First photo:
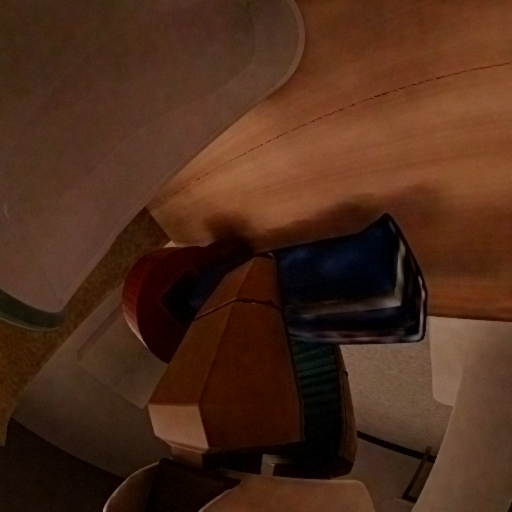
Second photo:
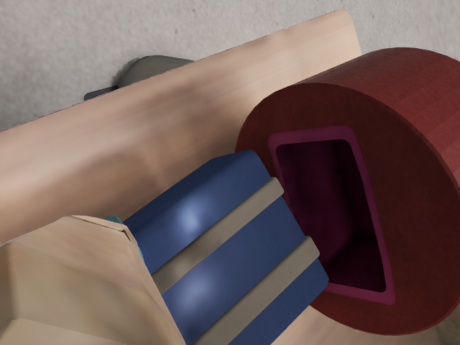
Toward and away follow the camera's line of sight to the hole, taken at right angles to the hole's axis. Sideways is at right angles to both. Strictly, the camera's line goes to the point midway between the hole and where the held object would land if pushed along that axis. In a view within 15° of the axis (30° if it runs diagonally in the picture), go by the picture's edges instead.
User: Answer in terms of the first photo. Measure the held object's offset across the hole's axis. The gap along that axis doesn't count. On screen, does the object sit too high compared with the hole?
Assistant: Yes
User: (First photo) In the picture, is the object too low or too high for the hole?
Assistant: It's too high in the picture.
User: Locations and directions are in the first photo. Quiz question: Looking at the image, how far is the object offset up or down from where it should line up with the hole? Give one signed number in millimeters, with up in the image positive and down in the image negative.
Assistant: +9 mm
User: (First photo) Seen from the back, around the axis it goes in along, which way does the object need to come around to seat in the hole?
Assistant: Clockwise
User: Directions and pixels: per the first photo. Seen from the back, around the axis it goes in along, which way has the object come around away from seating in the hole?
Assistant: Counterclockwise
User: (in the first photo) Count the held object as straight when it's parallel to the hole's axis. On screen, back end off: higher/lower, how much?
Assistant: Higher, 12°
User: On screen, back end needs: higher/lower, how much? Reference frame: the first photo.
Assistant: Lower, 12°
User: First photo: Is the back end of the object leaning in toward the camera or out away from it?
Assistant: toward
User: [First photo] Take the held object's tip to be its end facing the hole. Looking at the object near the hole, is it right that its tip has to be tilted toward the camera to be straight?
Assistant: Yes
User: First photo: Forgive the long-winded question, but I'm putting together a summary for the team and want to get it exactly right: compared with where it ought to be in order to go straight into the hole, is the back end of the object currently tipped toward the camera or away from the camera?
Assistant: Toward
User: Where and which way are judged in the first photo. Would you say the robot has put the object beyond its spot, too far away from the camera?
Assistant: Yes
